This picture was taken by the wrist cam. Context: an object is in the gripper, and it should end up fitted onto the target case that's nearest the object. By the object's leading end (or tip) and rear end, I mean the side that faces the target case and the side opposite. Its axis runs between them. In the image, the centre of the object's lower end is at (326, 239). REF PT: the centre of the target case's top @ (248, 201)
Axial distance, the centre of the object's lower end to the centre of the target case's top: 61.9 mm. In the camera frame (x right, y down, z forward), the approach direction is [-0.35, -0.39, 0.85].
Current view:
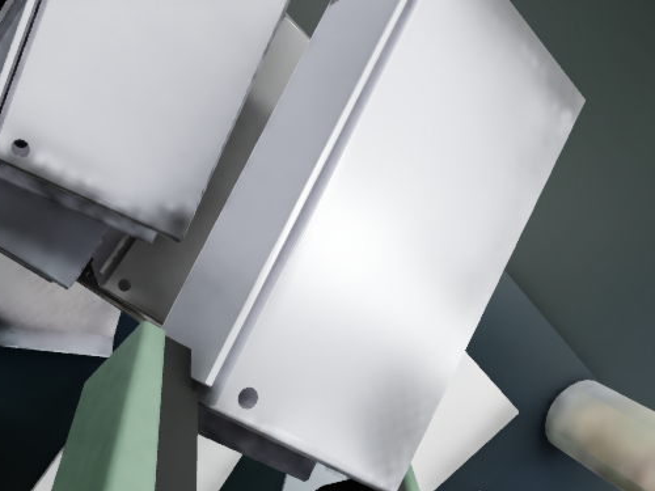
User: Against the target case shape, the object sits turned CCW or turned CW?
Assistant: CCW
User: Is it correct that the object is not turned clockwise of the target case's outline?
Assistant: Yes
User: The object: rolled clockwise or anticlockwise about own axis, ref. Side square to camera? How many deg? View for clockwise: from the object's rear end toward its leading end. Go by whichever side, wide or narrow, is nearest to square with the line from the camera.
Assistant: clockwise, 31.0 degrees
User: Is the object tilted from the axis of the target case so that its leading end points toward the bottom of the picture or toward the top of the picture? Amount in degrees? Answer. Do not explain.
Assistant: down, 13.9 degrees
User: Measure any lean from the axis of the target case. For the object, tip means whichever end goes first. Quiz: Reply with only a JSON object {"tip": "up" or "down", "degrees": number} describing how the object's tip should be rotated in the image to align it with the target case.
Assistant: {"tip": "up", "degrees": 13.9}
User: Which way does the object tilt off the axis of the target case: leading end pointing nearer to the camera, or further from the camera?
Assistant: nearer
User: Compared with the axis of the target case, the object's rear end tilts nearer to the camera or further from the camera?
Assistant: further
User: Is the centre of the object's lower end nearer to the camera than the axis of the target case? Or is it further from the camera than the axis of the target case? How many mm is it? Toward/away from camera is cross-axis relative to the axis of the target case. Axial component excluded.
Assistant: nearer, 0.2 mm
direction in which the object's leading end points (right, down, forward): [-0.49, -0.19, 0.85]
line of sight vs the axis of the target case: 19.8 degrees
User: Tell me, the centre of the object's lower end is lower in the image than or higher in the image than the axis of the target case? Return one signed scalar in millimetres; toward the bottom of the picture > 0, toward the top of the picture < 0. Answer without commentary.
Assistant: -0.2
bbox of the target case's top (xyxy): [107, 22, 388, 357]
